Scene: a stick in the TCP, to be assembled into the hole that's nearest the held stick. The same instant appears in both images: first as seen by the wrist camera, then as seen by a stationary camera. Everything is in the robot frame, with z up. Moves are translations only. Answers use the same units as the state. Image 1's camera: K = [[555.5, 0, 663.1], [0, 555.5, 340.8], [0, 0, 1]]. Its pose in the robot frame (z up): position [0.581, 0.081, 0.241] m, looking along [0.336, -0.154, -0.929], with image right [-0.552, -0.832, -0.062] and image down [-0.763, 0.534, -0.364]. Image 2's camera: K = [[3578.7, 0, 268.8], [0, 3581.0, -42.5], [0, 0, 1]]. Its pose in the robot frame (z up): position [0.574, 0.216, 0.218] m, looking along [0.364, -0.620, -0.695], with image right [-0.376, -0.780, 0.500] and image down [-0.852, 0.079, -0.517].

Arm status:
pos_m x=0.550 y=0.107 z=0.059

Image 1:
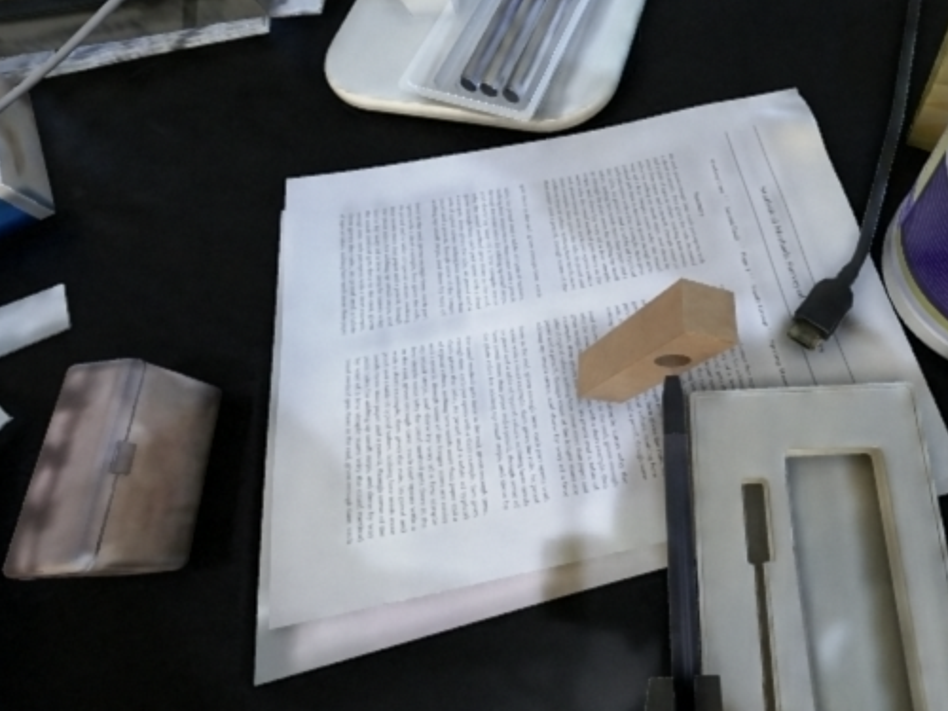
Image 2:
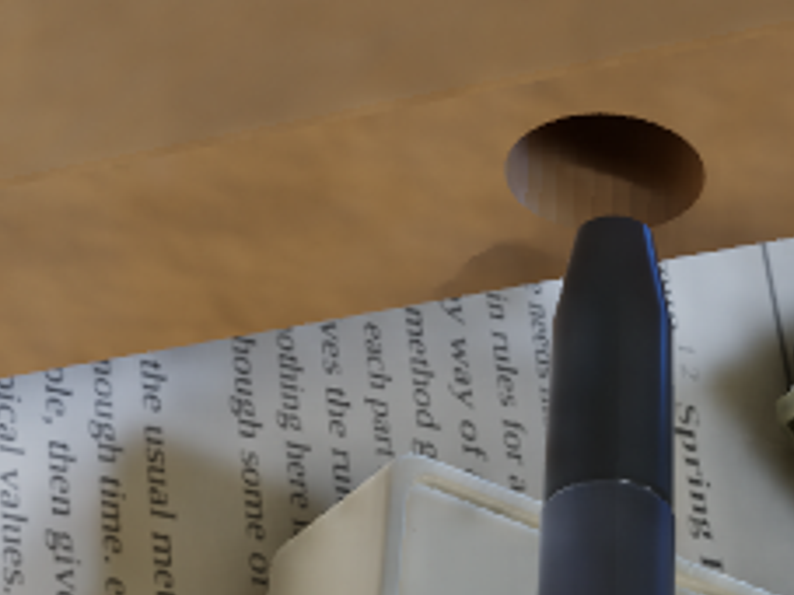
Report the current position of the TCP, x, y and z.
x=0.550 y=0.107 z=0.059
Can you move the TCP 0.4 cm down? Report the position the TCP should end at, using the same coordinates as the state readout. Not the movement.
x=0.550 y=0.107 z=0.055
